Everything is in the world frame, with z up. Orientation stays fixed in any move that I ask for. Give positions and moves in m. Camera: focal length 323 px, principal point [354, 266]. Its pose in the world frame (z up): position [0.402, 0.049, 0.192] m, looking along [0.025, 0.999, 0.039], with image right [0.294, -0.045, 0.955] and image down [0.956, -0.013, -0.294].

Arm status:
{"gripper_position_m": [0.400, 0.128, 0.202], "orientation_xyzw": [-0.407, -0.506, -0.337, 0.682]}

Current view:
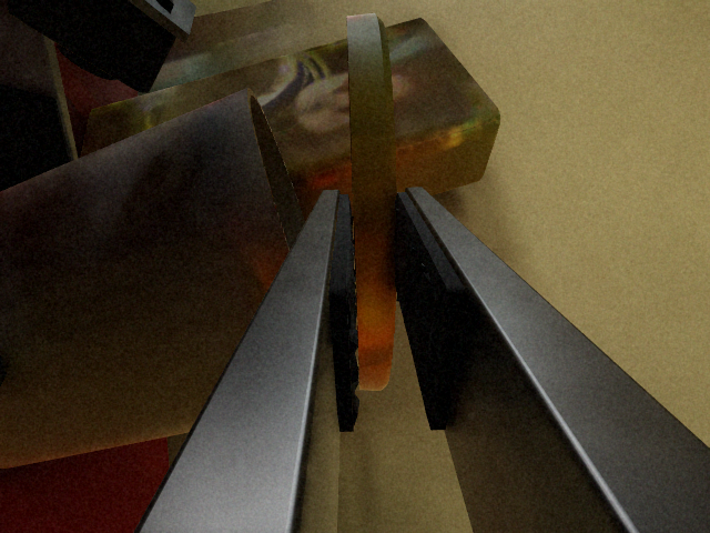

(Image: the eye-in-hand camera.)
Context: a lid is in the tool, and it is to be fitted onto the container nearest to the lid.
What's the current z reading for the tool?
0.202 m

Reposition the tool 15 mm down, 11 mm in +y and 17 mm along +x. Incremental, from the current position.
[0.017, 0.011, -0.015]
